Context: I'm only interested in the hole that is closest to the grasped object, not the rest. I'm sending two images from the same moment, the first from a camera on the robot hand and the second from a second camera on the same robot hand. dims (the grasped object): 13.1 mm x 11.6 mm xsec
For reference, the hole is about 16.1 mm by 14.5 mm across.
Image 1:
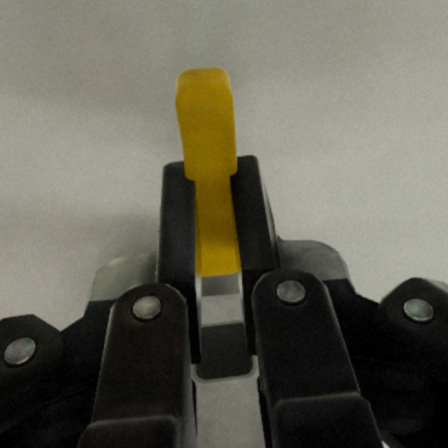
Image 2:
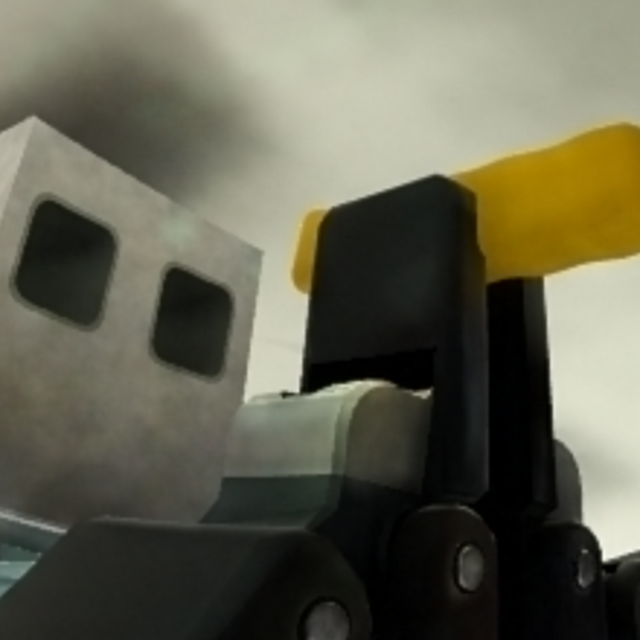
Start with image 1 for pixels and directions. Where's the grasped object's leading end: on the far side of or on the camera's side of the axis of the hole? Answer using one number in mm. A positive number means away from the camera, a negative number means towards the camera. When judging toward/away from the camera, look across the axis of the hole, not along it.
6
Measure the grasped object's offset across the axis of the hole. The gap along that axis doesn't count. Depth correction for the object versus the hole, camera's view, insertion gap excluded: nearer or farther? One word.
nearer
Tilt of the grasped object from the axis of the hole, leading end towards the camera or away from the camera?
away
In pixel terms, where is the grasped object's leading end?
(217, 261)
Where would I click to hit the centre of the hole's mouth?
(223, 350)
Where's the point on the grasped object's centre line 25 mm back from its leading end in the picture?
(210, 183)
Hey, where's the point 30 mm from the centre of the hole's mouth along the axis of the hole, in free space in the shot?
(218, 264)
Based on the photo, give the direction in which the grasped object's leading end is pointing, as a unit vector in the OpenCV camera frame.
[0.04, 0.84, 0.54]
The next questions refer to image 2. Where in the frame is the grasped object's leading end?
(313, 262)
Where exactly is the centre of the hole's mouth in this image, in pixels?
(193, 323)
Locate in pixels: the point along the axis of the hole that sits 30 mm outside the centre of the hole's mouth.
(337, 296)
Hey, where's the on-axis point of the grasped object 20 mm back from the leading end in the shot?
(427, 239)
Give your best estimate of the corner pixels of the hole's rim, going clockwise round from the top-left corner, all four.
(167, 260), (234, 293), (220, 383), (149, 355)
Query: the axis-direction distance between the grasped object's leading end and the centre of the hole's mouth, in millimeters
25
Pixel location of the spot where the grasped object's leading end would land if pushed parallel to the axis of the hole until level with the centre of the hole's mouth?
(200, 287)
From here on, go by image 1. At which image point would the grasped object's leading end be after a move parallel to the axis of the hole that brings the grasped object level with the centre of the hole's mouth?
(222, 330)
